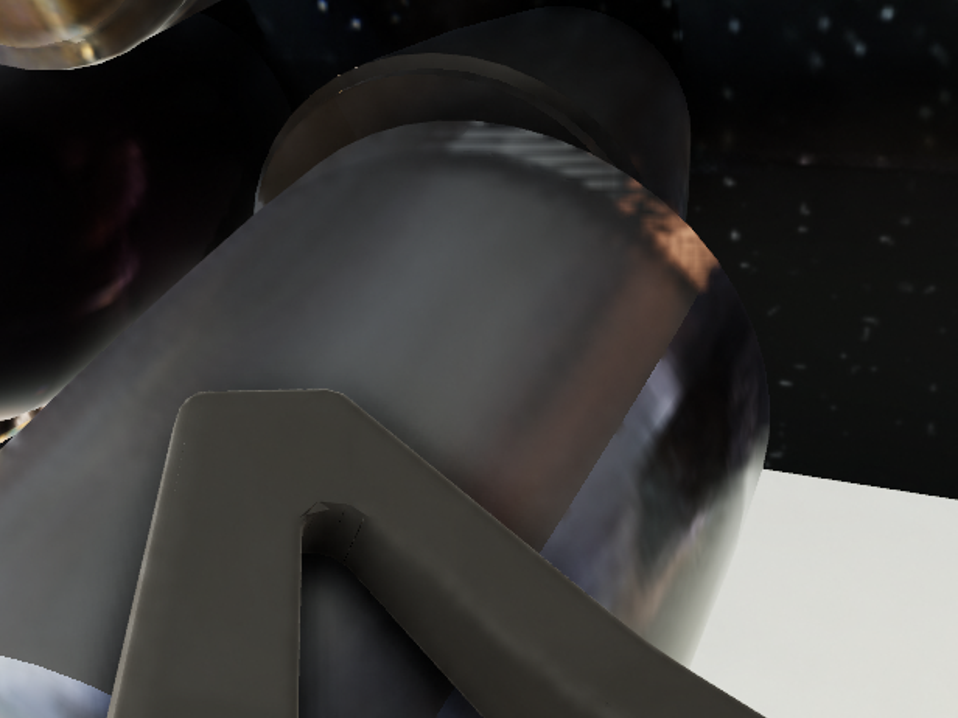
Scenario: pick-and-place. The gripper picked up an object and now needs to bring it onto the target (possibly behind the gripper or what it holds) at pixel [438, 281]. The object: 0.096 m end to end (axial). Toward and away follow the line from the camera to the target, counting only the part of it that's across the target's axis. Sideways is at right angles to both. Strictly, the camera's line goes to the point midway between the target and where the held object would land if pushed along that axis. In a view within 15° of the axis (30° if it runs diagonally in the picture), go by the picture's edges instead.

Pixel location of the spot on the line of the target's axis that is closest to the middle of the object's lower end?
(383, 348)
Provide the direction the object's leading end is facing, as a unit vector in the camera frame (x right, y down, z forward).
[0.43, -0.39, 0.82]
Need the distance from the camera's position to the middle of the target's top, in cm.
18.8 cm
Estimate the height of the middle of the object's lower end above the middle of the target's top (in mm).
26 mm
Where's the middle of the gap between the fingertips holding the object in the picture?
(178, 644)
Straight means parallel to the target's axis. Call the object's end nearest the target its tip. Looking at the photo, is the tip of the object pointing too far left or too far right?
It's pointing too far right.
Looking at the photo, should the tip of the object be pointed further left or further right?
It should be pointed further left.
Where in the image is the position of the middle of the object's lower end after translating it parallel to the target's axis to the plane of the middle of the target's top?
(526, 311)
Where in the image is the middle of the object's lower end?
(480, 384)
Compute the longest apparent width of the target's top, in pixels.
423 px
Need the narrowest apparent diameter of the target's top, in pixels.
357 px
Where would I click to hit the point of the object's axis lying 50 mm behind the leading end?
(332, 593)
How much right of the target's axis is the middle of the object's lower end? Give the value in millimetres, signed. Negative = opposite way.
16
